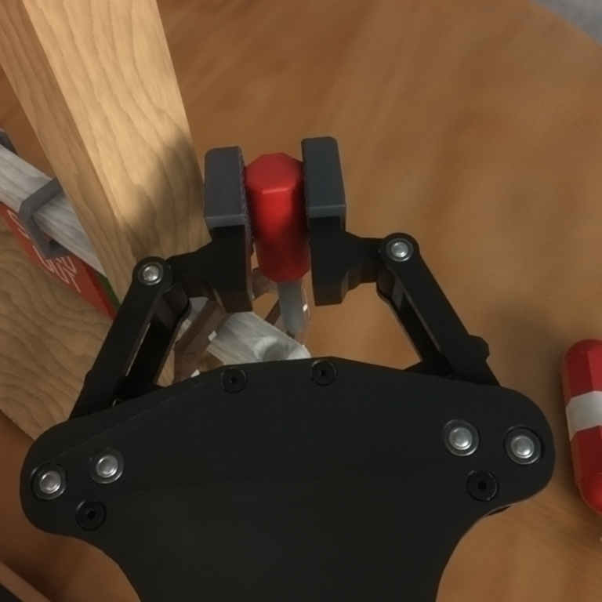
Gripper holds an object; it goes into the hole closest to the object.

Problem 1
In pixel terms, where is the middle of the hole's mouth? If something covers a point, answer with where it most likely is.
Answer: (271, 350)
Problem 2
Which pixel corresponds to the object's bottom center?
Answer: (295, 330)
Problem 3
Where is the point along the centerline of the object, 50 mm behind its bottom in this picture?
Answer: (276, 191)
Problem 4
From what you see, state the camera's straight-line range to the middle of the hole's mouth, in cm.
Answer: 18.4 cm
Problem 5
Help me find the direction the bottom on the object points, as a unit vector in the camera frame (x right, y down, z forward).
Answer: [0.08, 0.64, 0.76]
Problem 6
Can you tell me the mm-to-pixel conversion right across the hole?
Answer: 3.7
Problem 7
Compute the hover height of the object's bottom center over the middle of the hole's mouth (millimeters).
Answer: 2 mm
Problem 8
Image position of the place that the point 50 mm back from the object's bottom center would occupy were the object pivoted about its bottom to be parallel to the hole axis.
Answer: (276, 203)
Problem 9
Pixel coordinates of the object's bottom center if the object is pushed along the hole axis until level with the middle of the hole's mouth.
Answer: (295, 334)
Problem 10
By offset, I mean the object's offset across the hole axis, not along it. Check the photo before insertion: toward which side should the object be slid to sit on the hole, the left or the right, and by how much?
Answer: The left, 7 mm
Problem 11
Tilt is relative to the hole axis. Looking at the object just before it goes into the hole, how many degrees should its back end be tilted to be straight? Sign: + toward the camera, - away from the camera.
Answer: +4°
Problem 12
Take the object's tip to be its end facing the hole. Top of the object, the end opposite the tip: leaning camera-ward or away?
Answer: Away
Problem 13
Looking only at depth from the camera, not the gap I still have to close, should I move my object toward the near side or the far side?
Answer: Toward the near side.
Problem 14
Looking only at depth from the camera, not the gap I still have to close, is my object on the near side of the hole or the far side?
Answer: It's on the far side.
